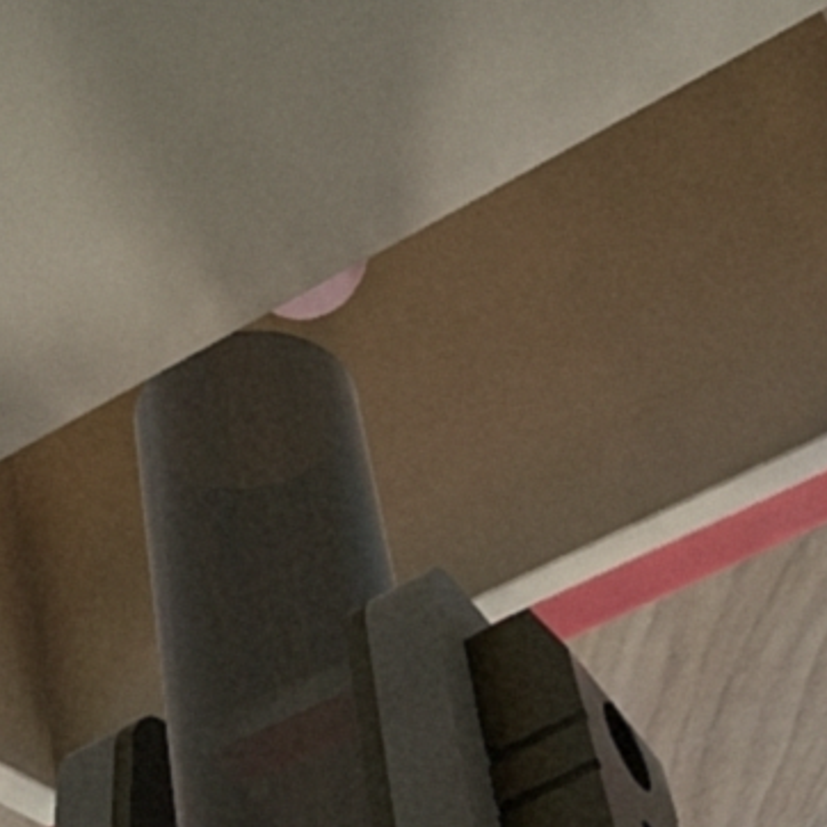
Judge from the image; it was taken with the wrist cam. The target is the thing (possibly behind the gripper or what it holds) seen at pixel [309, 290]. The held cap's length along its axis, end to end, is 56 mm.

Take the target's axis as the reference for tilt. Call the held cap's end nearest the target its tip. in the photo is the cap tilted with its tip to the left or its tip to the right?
right
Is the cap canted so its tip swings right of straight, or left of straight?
Right
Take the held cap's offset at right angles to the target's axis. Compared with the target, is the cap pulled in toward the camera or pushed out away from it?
Pulled in
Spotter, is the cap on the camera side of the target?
Yes
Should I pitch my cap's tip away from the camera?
No.
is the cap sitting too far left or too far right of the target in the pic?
too far left
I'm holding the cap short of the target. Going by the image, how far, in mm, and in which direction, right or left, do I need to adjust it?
8 mm, right
